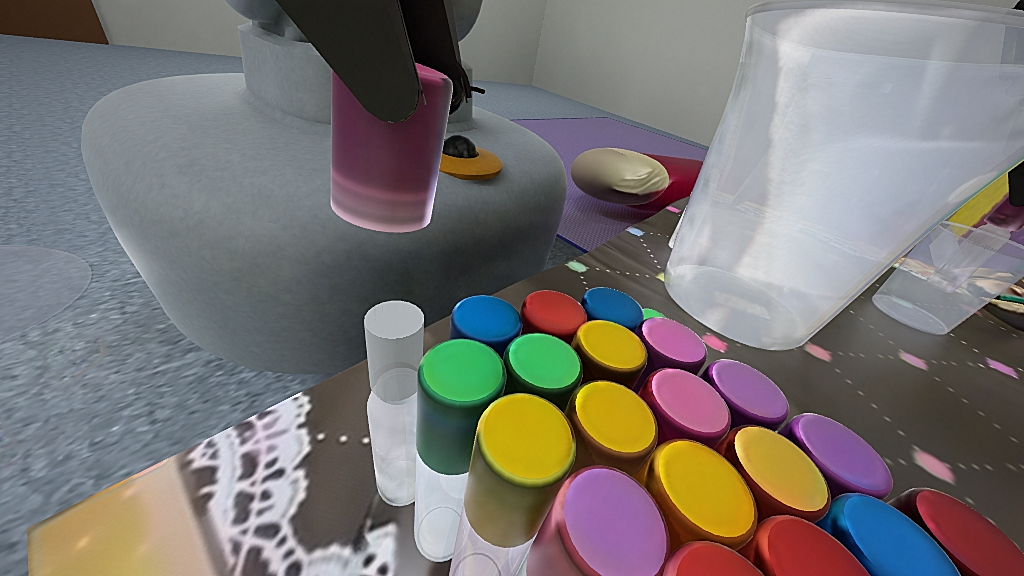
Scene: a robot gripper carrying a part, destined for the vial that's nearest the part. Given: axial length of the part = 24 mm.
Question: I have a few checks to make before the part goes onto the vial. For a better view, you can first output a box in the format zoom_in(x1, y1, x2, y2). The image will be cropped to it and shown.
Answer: zoom_in(170, 120, 490, 440)
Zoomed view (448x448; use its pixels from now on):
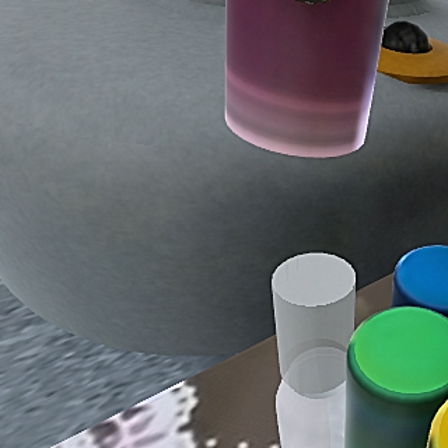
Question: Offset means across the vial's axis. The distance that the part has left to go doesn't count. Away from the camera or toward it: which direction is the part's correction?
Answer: Toward the camera.
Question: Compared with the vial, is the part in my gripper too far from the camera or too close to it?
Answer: It's too far from the camera.
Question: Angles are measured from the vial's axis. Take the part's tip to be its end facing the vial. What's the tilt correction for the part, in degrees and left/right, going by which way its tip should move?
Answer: 7° right
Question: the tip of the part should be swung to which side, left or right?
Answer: right
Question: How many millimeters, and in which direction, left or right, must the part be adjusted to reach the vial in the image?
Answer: 1.5 mm, right
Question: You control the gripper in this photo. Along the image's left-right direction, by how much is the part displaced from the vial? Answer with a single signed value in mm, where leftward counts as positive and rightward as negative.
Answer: +1.5 mm
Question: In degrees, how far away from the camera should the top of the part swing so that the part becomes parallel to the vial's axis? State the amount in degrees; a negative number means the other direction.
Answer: 0
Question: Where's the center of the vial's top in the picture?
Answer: [315, 278]
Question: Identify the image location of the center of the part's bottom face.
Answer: [298, 125]
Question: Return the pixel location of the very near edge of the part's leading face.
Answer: [299, 157]
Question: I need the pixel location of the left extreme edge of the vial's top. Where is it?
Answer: [271, 280]
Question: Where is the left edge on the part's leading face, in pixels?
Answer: [225, 115]
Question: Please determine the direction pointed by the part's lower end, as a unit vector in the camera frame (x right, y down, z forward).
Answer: [-0.28, 0.80, 0.54]
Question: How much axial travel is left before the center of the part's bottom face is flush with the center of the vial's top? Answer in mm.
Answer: 25.4 mm
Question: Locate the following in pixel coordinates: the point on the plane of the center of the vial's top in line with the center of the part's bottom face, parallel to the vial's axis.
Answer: [305, 274]
